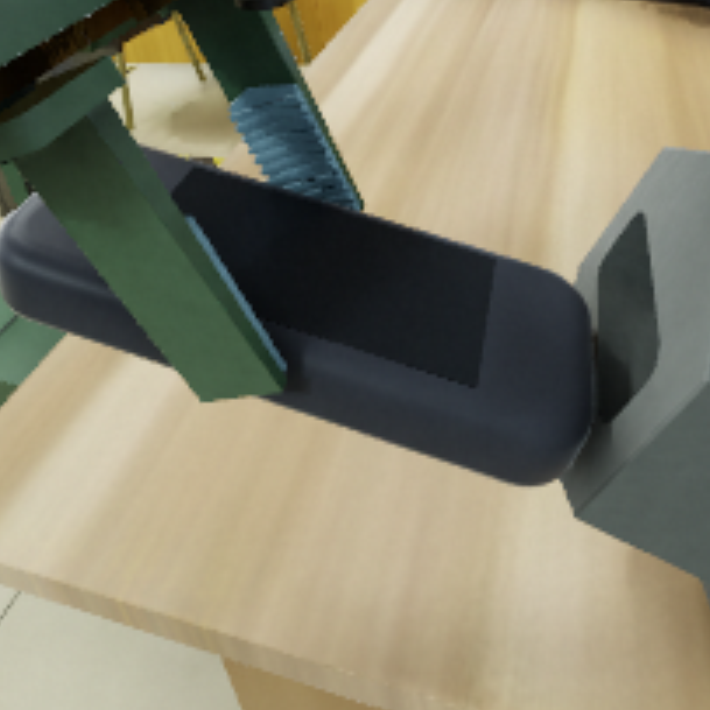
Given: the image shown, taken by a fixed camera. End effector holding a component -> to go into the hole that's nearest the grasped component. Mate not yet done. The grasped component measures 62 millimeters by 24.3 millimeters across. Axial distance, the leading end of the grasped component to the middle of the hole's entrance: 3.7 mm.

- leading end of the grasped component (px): (584, 382)
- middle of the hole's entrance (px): (623, 306)
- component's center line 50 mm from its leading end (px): (405, 325)
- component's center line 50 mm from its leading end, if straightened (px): (414, 303)
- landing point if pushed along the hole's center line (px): (597, 389)

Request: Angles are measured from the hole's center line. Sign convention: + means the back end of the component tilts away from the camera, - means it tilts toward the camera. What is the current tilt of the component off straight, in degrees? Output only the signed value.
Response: +5

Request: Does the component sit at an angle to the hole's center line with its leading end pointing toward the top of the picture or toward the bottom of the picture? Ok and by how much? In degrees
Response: up, 8°

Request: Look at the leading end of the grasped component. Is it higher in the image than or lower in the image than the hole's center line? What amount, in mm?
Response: lower, 23.2 mm

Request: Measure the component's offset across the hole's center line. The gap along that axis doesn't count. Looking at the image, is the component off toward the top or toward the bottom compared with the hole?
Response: It's off toward the bottom of the image.

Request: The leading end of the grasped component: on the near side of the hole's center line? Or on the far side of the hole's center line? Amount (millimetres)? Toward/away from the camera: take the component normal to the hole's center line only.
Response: Unclear from this view: somewhere between 13.0 mm to the near side and 1.0 mm to the near side. I'd look again from closer, or from another side.
